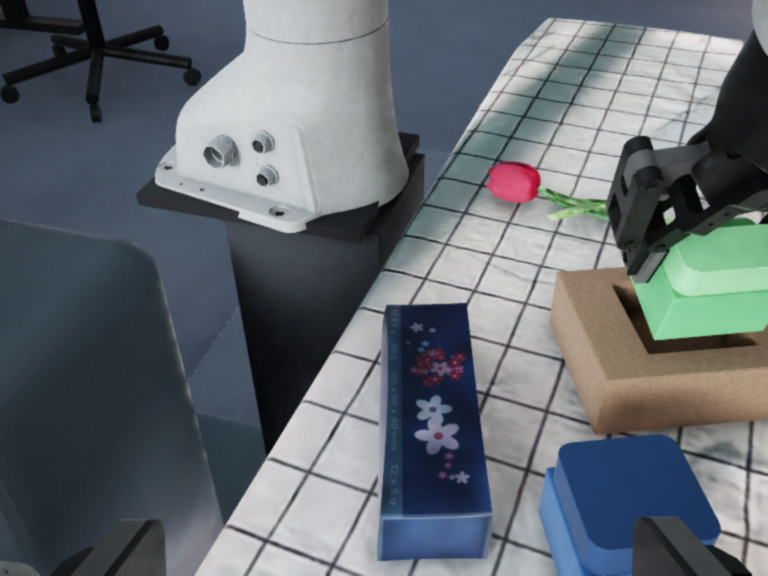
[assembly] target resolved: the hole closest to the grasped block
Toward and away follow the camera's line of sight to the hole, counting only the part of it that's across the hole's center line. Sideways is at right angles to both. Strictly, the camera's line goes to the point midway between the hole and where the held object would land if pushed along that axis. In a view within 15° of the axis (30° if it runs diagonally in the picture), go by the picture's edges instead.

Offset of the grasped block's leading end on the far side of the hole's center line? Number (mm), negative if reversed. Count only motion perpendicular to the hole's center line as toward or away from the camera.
-13.0
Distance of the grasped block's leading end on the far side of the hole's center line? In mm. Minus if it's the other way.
-13.0
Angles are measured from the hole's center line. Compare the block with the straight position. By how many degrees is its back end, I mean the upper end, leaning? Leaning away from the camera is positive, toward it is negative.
-12°
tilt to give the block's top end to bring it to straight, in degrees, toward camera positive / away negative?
-12°
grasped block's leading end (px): [689, 291]
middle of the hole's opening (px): [681, 312]
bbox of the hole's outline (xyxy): [610, 274, 761, 354]
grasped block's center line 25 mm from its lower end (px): [703, 263]
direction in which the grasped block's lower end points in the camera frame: [0.00, 0.61, 0.79]
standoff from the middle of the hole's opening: 26.3 mm
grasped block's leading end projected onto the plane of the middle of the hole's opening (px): [679, 325]
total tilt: 14 degrees
